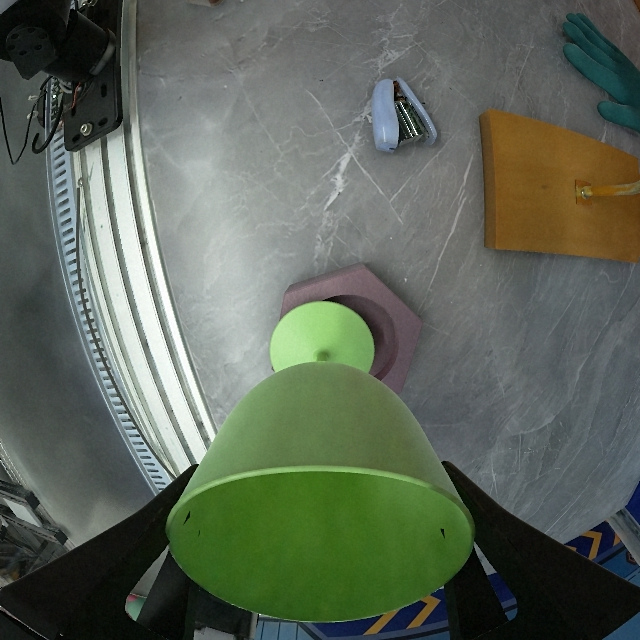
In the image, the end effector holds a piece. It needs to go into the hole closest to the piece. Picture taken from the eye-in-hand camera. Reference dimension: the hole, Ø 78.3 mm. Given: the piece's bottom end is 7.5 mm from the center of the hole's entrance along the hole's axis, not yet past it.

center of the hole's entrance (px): (346, 346)
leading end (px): (321, 352)
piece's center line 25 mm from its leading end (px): (321, 366)
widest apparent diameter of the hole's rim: 105 px
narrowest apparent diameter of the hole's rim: 98 px
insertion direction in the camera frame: [0.02, -0.27, 0.96]
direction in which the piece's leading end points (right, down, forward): [0.01, -0.26, 0.96]
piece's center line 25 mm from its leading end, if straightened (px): (321, 366)
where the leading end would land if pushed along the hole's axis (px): (322, 348)

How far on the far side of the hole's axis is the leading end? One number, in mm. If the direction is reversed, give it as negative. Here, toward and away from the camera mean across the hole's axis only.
0

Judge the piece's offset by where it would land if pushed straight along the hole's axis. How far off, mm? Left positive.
18 mm

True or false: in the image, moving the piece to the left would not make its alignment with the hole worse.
False
